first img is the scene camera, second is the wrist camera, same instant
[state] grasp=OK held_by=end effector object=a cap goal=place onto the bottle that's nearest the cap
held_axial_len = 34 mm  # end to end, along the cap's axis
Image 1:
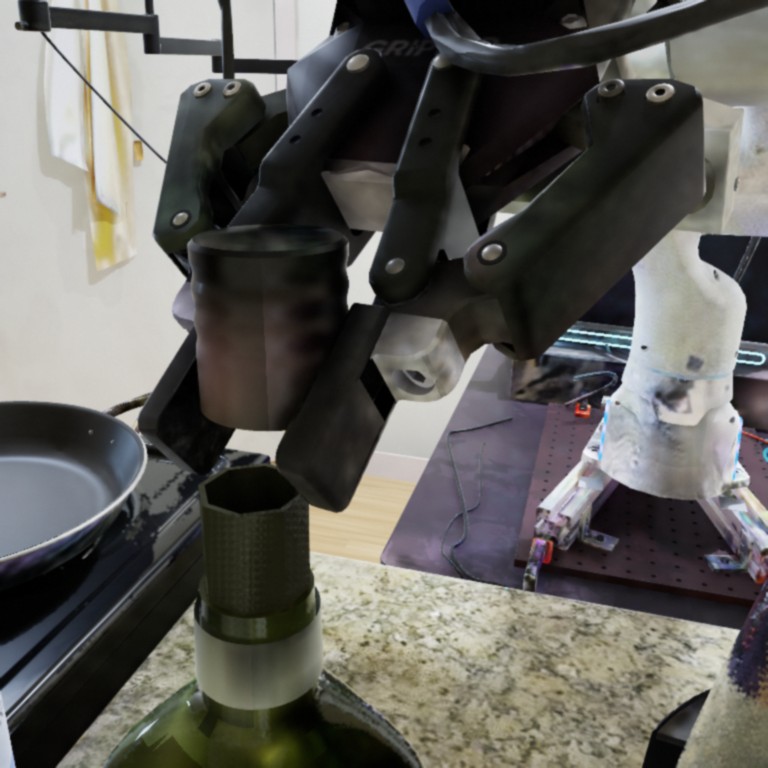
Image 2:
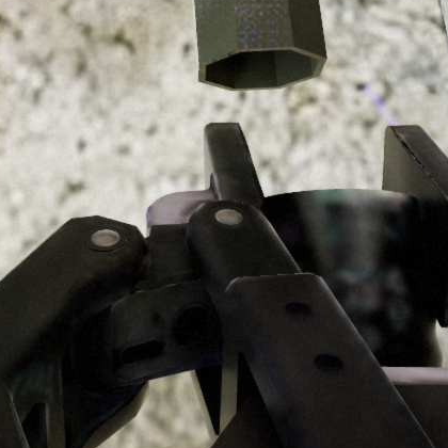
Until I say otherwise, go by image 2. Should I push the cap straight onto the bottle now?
Not yet. Move the cap 10 mm left and 6 mm to the near side. Then slide it straight on.
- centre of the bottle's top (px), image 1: [253, 488]
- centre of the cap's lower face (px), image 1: [276, 401]
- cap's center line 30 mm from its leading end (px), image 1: [269, 258]
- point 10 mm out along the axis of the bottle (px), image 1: [251, 449]
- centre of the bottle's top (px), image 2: [260, 70]
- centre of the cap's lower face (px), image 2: [329, 206]
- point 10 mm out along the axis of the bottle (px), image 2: [265, 120]
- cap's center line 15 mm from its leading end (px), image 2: [339, 292]
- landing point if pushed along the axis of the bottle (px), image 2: [312, 75]
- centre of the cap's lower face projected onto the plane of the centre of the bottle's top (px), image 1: [279, 508]
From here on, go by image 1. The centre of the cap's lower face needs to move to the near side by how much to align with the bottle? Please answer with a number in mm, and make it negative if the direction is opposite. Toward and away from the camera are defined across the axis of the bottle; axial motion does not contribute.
-10
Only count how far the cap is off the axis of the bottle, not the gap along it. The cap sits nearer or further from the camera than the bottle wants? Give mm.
Nearer, 10 mm.
